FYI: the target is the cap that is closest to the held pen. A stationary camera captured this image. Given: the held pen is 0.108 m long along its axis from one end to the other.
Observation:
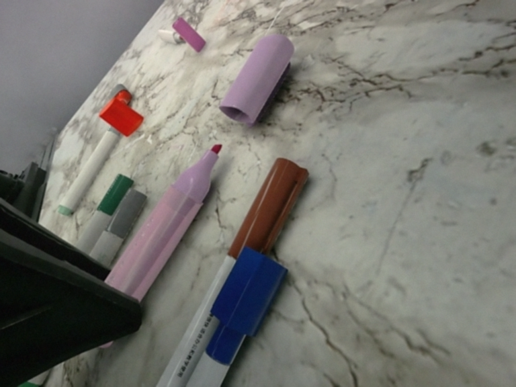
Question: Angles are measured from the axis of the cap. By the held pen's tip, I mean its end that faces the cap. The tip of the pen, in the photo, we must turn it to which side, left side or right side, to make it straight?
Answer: left

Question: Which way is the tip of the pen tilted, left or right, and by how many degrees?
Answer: Right, 3 degrees

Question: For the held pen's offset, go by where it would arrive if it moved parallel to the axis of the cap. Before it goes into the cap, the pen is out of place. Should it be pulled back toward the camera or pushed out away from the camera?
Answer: Pulled back
